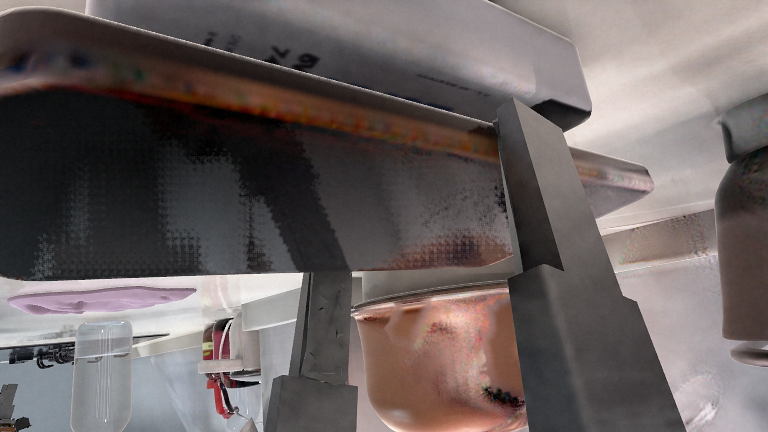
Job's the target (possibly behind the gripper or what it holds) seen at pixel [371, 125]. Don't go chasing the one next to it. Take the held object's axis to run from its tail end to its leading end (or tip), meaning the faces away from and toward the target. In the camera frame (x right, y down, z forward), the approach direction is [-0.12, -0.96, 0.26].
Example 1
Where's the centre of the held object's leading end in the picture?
(386, 196)

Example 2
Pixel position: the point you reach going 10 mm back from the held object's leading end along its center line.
(394, 230)

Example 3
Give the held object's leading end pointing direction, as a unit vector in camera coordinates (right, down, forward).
[-0.21, -0.91, 0.35]

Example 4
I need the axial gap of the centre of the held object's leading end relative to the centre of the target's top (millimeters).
25.5 mm

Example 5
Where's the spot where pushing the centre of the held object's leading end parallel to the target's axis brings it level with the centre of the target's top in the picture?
(375, 112)

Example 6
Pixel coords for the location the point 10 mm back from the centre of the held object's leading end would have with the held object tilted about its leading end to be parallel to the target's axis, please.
(390, 231)

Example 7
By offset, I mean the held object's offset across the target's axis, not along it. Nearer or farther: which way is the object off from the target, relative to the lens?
Nearer

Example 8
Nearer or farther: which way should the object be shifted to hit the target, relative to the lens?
Farther

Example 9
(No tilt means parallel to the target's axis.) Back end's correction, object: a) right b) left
b

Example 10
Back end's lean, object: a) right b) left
a

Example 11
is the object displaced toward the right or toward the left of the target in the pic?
toward the right

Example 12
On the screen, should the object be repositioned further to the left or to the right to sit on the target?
It should be repositioned further to the left.

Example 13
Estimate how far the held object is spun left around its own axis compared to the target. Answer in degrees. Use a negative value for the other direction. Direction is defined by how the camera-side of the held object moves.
-2.3

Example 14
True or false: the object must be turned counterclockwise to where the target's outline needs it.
True

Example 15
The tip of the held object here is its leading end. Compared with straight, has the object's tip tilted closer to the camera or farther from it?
Farther from the camera.

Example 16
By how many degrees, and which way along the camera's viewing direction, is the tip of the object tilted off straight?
5.6° away from the camera
